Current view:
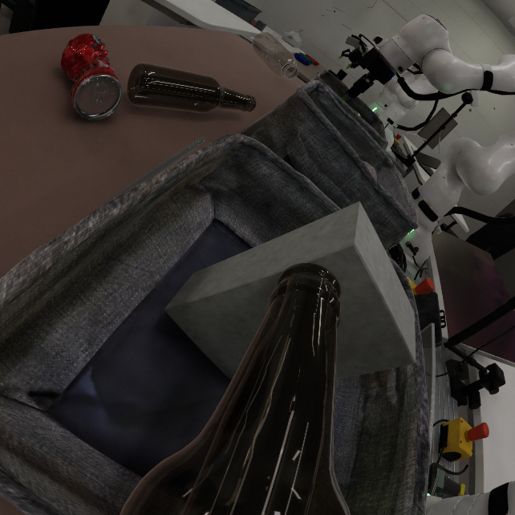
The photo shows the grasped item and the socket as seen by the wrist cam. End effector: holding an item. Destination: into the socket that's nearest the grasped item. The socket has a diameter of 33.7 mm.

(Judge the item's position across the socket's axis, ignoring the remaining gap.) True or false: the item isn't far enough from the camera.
True

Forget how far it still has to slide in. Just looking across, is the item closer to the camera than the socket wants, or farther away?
closer

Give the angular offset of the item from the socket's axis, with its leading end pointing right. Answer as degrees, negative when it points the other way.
-4.1

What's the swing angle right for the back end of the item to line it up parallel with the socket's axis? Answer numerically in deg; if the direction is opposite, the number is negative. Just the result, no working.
-4.1

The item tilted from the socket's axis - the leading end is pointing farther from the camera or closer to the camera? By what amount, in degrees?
0.5° farther

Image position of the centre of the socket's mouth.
(303, 313)

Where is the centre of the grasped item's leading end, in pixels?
(309, 286)

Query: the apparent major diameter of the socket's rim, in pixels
75

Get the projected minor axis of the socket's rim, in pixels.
51

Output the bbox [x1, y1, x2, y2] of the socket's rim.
[267, 285, 340, 338]

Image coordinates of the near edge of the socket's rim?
(312, 287)

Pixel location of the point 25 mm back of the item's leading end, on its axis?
(298, 332)

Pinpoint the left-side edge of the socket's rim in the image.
(267, 302)

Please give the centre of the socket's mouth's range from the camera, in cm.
14.0 cm

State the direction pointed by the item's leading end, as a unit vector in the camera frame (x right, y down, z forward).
[0.28, -0.49, 0.82]

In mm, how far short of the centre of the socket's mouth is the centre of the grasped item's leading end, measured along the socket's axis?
1.5 mm

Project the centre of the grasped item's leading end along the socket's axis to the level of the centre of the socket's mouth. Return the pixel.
(310, 283)

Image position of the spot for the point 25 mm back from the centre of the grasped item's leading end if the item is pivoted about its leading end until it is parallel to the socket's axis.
(293, 331)
